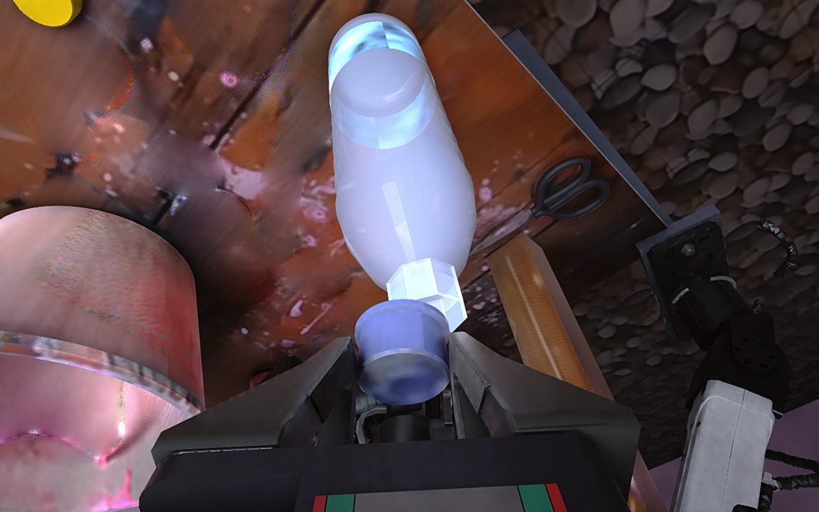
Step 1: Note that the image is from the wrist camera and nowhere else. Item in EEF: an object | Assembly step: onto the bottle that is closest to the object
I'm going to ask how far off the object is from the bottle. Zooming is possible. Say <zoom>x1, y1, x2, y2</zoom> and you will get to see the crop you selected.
<zoom>270, 220, 510, 460</zoom>
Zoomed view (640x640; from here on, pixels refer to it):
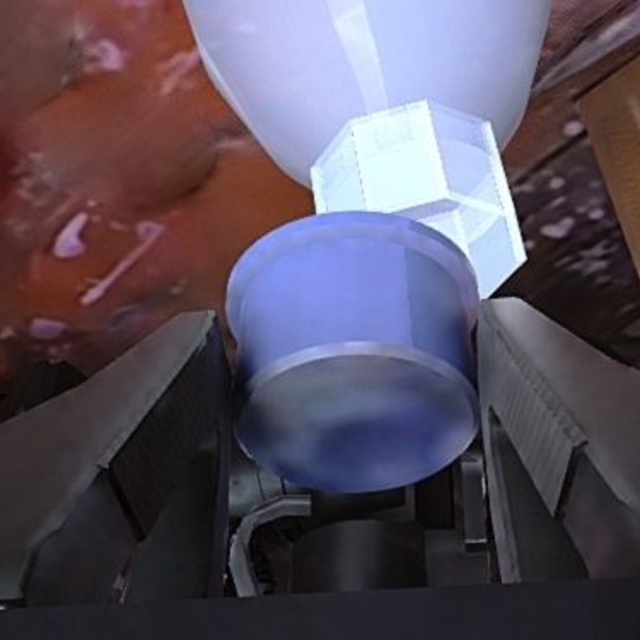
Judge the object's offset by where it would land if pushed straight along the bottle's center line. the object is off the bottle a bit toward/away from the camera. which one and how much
away, 1.5 mm
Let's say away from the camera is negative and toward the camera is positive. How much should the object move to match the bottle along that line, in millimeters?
+1.5 mm
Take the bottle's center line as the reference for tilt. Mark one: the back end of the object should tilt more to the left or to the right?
right
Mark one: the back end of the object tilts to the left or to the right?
left
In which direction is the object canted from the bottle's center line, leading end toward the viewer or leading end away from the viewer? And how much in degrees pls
5° away
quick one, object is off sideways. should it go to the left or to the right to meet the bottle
to the right
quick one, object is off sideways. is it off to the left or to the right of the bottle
to the left
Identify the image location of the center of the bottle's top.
(426,260)
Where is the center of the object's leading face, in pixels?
(352,298)
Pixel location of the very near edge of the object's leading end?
(335,211)
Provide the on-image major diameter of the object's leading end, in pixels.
251
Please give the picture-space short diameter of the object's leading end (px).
164
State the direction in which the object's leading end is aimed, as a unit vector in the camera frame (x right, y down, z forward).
[-0.03, -0.65, 0.76]
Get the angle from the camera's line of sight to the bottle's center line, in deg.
53
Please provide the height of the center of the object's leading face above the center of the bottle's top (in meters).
0.0028
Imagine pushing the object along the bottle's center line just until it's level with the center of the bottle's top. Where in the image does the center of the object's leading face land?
(350,281)
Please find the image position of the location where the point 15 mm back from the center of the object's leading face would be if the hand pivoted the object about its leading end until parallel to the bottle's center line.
(368,396)
